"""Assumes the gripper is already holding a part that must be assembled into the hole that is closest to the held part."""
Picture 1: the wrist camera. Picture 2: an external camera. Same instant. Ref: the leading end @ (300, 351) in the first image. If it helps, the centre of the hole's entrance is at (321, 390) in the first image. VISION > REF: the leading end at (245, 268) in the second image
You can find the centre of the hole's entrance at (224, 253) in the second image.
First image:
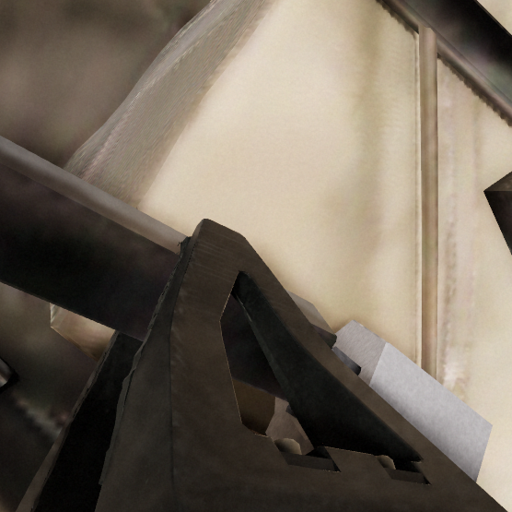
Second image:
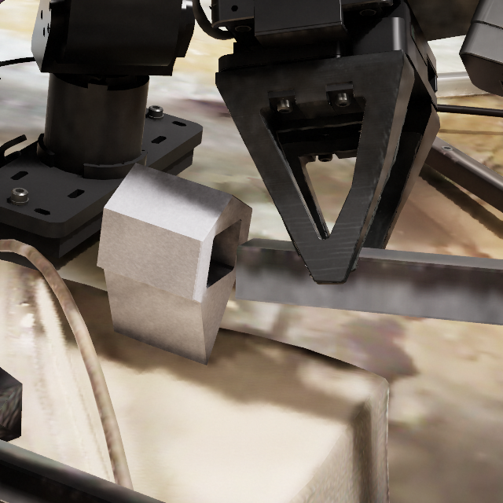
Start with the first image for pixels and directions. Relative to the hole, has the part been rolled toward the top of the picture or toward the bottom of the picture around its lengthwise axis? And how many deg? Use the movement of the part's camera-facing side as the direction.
Down, 10°
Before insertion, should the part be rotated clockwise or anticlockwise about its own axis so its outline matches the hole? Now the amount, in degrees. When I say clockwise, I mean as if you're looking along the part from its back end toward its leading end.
Anticlockwise, 10°
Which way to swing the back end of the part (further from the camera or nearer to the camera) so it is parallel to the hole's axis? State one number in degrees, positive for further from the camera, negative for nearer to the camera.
10
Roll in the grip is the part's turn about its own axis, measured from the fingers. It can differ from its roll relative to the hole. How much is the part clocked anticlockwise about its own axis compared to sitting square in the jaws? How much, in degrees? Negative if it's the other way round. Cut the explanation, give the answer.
23
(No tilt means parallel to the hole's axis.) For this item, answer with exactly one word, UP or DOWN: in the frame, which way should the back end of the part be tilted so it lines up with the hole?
UP
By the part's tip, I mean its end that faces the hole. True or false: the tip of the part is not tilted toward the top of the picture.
False
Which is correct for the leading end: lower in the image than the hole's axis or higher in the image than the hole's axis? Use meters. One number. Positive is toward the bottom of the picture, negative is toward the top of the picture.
-0.0052
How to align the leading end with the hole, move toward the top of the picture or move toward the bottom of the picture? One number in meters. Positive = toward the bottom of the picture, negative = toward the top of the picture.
0.0052
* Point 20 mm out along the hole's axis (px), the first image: (264, 349)
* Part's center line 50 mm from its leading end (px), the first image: (127, 268)
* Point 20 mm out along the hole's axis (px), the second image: (271, 269)
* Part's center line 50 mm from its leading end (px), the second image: (377, 280)
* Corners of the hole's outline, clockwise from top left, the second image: (213, 236), (242, 218), (233, 269), (205, 289)
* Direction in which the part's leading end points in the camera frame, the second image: [-0.95, -0.08, 0.30]
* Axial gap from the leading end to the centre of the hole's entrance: 0.0115 m
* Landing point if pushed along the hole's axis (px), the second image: (217, 258)
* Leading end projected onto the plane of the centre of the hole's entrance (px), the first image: (332, 375)
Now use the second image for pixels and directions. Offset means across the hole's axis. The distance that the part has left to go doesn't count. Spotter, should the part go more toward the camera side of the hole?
No
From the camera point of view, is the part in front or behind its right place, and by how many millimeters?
In front, 4.5 mm
